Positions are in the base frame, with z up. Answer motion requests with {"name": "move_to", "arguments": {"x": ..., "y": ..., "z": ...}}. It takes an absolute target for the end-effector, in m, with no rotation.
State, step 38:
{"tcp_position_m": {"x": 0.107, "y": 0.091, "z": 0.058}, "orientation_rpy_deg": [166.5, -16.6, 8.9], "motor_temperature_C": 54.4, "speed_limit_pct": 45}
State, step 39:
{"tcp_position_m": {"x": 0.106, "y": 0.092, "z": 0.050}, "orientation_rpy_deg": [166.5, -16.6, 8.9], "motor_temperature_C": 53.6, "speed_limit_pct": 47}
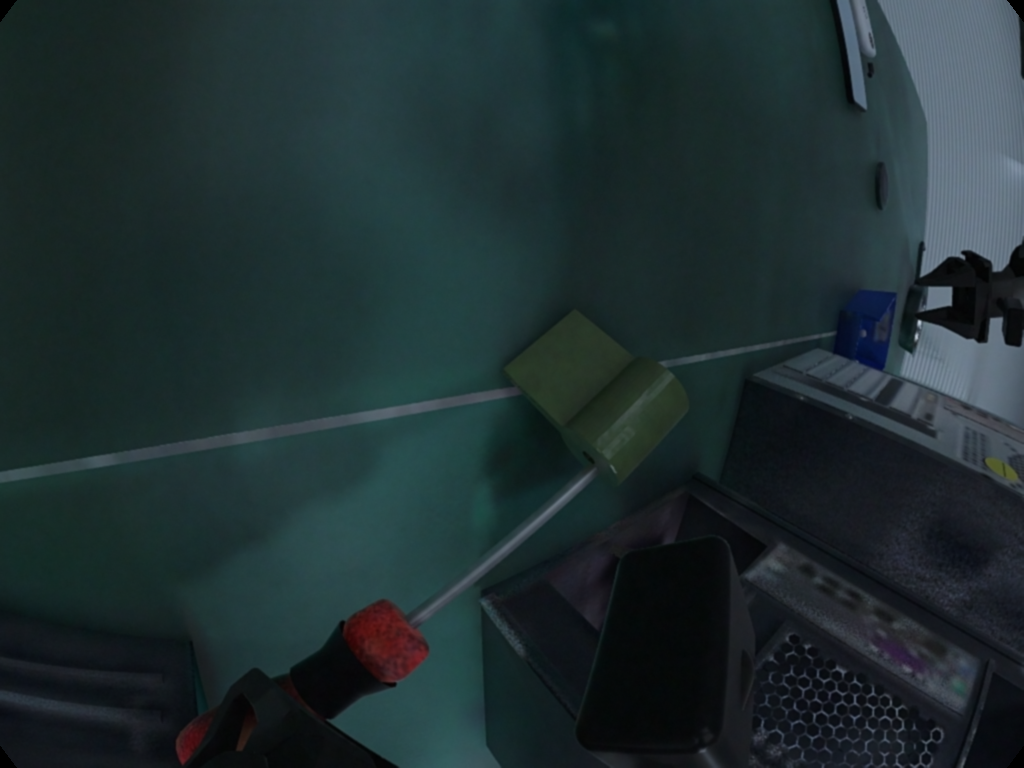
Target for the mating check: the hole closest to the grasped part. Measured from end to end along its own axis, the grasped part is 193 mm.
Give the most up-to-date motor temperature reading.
53.6 C
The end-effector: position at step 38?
{"x": 0.107, "y": 0.091, "z": 0.058}
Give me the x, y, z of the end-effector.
{"x": 0.106, "y": 0.092, "z": 0.050}
